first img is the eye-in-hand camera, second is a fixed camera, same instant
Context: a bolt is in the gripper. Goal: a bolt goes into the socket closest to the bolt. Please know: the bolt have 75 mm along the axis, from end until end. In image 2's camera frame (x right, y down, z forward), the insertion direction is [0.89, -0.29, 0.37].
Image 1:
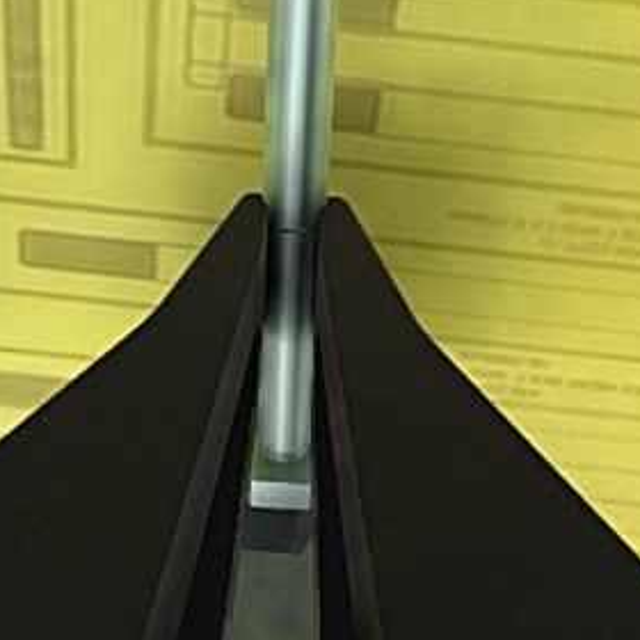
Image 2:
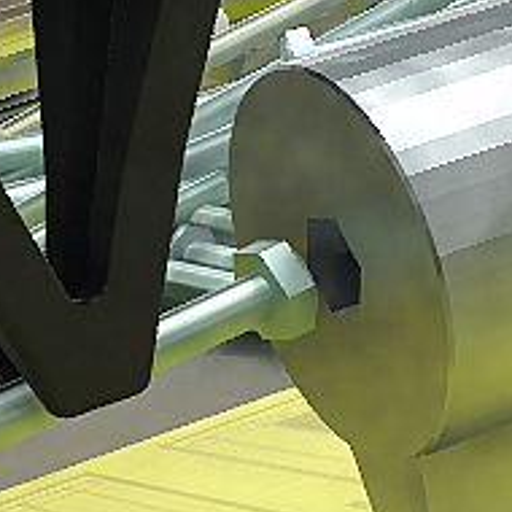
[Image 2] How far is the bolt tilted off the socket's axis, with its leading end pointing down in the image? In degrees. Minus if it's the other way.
-5
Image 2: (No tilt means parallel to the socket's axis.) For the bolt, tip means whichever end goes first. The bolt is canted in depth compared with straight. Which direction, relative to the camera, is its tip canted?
Away from the camera
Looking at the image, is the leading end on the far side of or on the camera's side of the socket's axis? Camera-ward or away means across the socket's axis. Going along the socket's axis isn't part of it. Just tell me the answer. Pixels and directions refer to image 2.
Far side
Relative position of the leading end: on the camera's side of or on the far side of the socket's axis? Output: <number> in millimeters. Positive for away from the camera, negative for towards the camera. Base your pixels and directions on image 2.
0.6
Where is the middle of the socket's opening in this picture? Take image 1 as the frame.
(274, 501)
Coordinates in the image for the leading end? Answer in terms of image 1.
(282, 469)
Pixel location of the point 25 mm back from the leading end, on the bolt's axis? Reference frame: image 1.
(289, 324)
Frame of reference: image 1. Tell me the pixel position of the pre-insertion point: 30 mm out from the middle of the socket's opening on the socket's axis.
(293, 348)
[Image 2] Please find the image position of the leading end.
(291, 282)
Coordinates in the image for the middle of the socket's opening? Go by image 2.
(333, 266)
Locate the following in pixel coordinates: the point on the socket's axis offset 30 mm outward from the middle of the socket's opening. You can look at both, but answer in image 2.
(147, 330)
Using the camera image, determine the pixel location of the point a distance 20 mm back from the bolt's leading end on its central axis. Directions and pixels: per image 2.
(174, 336)
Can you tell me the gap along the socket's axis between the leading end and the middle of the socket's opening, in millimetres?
6.6
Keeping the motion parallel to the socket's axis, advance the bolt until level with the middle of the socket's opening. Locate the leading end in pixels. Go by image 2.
(331, 268)
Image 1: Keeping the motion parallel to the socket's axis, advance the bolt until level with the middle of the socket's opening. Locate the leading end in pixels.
(278, 500)
